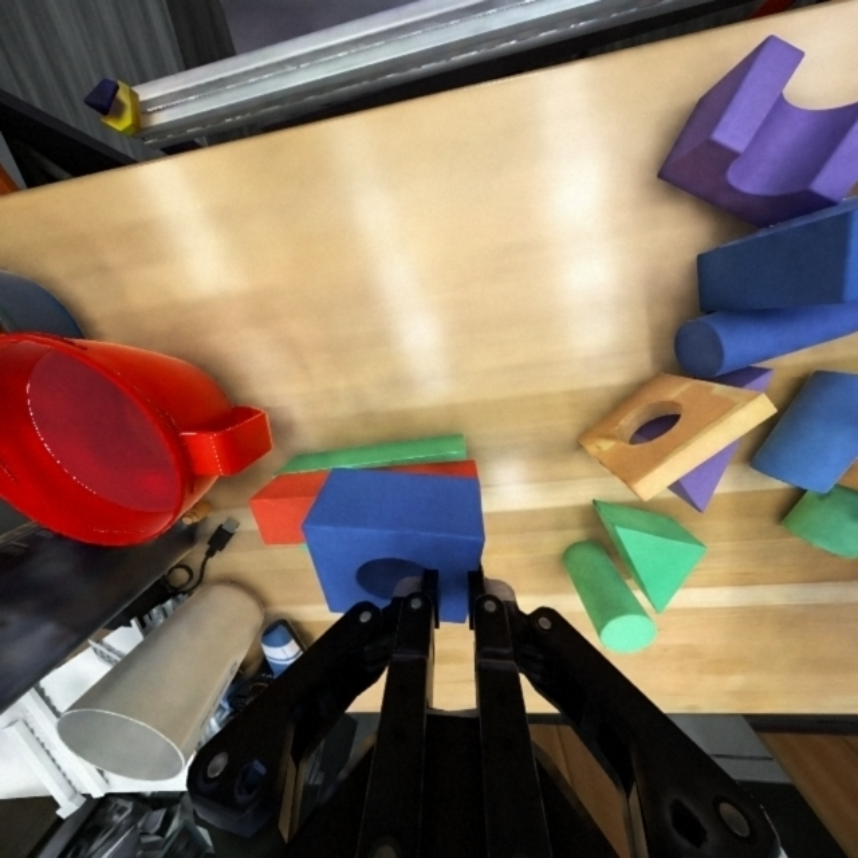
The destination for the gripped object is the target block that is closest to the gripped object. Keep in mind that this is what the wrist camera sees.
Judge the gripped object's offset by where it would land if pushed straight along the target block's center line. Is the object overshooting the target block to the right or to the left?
right

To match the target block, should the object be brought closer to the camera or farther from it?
Farther

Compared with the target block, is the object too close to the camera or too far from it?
Too close

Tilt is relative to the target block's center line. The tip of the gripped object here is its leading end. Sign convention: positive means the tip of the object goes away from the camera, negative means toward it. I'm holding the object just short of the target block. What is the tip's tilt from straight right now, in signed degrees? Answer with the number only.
-13

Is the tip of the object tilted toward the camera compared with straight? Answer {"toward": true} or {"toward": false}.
{"toward": true}

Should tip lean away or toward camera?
away

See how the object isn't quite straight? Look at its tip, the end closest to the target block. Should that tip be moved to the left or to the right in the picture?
Right

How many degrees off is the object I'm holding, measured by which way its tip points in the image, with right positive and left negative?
-4°

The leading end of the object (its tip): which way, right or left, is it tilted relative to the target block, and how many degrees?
Left, 4°

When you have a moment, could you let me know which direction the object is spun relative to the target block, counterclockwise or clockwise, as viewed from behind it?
Clockwise
